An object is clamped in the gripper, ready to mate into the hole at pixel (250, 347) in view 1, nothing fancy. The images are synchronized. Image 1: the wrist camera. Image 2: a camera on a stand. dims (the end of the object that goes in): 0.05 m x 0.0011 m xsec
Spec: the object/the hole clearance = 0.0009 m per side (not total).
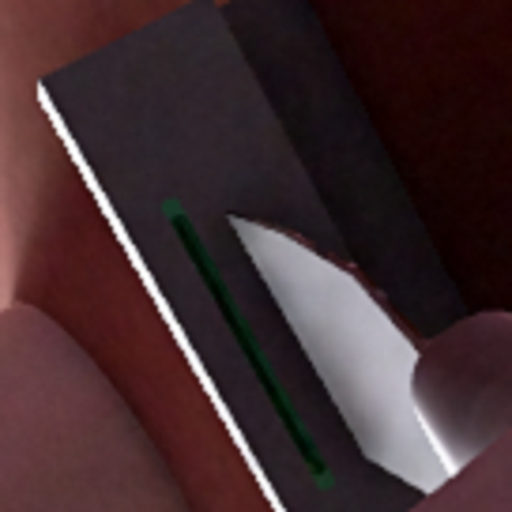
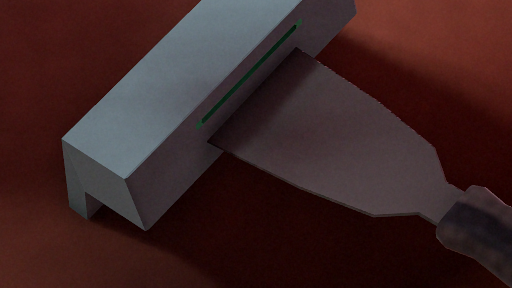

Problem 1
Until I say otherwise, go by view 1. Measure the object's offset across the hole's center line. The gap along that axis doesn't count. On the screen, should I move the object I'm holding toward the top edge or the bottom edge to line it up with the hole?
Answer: bottom
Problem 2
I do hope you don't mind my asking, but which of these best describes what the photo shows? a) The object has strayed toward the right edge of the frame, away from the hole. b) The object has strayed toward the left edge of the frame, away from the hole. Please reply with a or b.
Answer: a
